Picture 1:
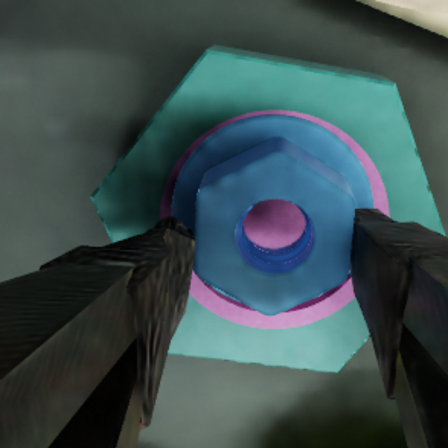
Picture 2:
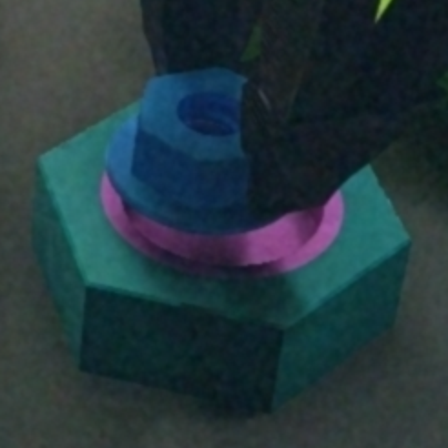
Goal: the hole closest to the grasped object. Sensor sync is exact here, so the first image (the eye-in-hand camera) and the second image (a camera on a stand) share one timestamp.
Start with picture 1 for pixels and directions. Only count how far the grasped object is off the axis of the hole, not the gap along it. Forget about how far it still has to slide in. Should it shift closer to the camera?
No
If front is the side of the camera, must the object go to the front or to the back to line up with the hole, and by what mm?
To the back, 4.6 mm.
